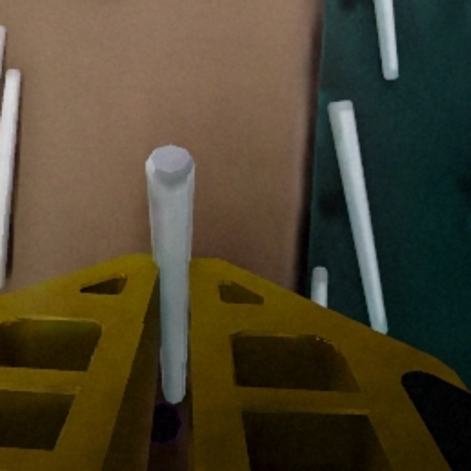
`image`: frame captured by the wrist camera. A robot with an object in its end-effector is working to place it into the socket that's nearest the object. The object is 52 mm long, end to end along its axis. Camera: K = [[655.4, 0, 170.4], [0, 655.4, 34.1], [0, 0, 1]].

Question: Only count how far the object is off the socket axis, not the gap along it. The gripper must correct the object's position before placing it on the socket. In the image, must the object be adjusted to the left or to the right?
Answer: To the left
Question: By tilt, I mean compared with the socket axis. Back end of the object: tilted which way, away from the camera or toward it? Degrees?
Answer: Toward the camera, 5°
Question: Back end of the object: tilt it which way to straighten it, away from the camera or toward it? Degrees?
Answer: Away from the camera, 5°
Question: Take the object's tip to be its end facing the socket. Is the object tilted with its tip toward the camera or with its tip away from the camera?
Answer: It's tilted 5° with its tip away from the camera.
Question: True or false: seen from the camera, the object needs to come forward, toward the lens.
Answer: True
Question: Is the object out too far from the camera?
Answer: Yes
